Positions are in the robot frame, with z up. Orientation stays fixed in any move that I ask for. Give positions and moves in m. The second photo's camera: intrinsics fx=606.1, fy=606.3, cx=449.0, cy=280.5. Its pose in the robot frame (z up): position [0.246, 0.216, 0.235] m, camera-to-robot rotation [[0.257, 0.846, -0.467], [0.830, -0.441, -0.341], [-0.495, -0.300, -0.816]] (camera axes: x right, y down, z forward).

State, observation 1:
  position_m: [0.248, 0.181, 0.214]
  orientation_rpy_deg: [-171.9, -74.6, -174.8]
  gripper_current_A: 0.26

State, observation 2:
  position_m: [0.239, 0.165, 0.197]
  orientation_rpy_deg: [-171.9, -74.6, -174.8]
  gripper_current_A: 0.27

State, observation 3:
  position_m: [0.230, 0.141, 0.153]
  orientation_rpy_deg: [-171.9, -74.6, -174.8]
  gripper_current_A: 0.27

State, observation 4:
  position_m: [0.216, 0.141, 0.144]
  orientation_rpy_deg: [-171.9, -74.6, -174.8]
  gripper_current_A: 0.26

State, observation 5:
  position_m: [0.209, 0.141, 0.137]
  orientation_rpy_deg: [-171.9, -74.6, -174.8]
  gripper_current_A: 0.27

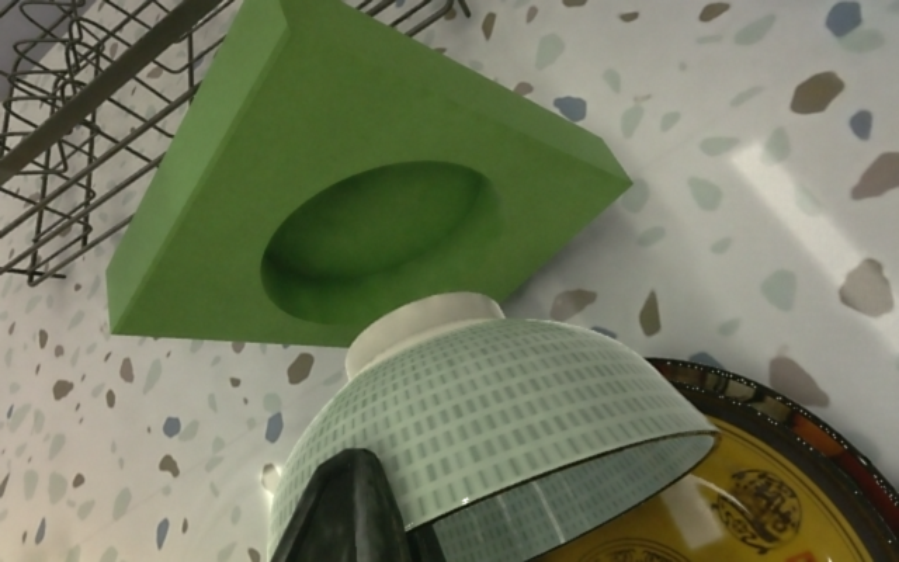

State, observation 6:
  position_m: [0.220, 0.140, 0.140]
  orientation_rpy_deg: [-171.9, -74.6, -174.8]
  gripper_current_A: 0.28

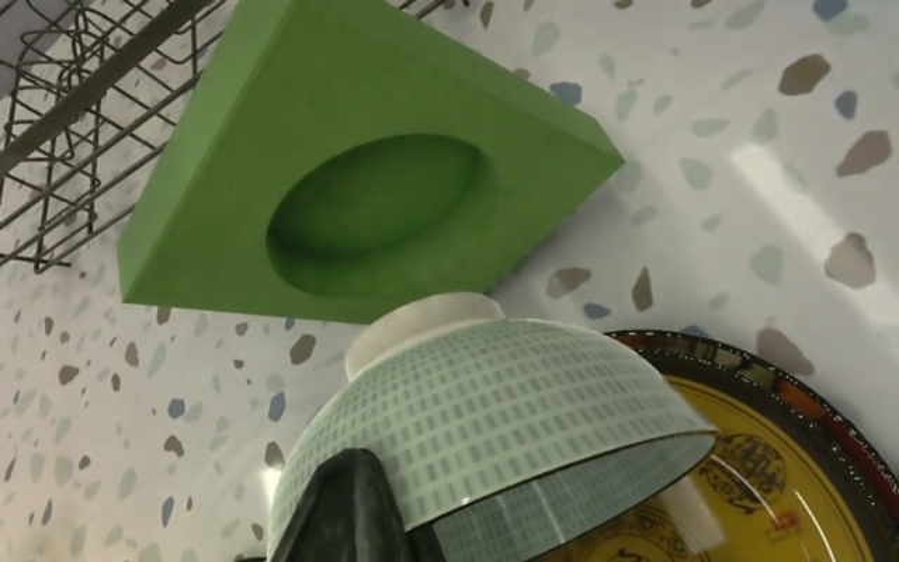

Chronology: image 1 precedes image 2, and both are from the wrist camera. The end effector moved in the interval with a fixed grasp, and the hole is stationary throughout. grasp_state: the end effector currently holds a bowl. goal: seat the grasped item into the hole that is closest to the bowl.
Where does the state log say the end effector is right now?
[0.220, 0.140, 0.140]
